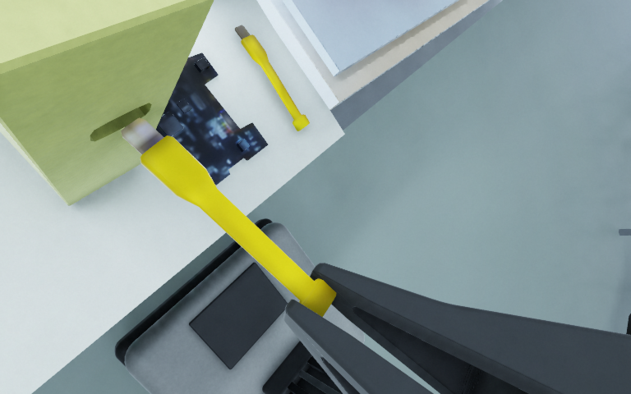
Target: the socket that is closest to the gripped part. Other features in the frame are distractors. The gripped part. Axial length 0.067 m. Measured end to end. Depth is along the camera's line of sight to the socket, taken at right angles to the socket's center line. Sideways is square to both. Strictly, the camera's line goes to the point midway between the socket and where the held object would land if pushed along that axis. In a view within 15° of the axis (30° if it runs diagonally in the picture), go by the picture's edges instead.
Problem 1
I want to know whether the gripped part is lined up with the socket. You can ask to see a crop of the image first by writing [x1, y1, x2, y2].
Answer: [40, 40, 260, 260]
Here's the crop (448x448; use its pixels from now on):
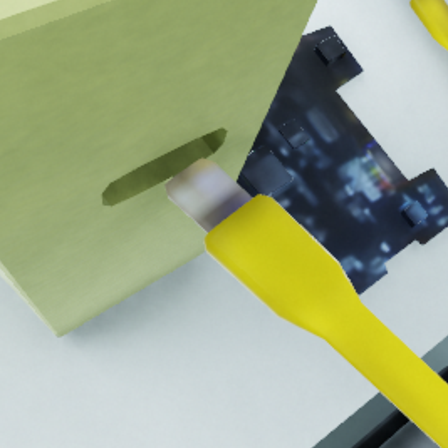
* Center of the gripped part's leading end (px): (184, 172)
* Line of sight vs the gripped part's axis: 74.1°
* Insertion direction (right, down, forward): [-0.55, -0.80, -0.23]
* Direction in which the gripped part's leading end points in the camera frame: [-0.68, -0.70, -0.21]
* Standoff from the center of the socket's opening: 2.1 mm
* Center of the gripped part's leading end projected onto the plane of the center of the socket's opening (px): (171, 156)
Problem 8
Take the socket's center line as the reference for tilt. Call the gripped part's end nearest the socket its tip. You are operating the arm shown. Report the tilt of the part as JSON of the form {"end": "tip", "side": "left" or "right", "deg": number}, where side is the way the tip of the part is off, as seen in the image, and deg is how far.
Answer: {"end": "tip", "side": "left", "deg": 8.4}
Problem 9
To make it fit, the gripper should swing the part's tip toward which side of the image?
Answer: Right
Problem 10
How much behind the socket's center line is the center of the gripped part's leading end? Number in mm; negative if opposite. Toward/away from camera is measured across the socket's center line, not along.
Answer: -3.2
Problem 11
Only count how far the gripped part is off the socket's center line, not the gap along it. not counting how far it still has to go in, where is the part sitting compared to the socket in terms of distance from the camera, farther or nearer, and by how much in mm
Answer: nearer, 3.2 mm
